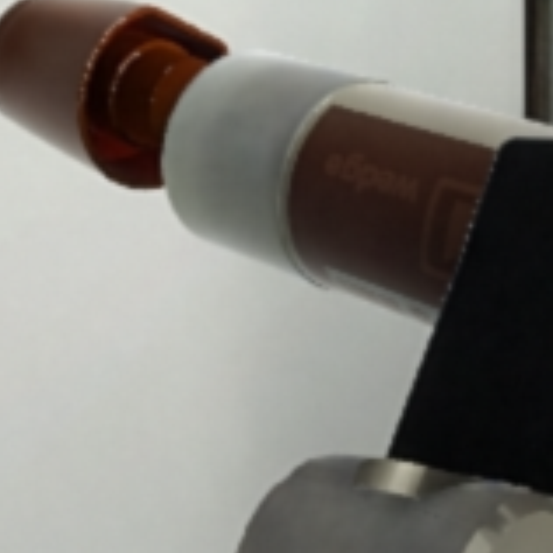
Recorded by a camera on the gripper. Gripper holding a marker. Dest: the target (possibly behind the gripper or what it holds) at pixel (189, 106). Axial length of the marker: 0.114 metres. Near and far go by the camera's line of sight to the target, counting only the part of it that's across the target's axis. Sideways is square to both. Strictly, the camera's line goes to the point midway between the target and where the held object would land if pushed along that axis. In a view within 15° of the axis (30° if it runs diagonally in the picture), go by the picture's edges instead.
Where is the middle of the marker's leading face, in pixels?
x=240, y=146
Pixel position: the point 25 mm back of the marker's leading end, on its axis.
x=431, y=208
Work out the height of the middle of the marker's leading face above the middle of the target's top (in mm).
11 mm
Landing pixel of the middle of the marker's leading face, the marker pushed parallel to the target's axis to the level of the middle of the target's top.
x=168, y=122
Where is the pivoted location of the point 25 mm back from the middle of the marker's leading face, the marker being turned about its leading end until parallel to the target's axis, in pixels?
x=427, y=209
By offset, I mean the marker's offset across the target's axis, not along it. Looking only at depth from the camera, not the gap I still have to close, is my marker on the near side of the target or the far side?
It's on the near side.
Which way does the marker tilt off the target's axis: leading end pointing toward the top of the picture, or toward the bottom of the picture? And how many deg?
0 degrees
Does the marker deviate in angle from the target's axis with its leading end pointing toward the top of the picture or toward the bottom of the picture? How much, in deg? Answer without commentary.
0 degrees
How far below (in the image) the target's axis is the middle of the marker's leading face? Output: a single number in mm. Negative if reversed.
2
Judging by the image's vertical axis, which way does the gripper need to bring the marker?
Up
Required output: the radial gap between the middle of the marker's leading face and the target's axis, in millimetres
3 mm
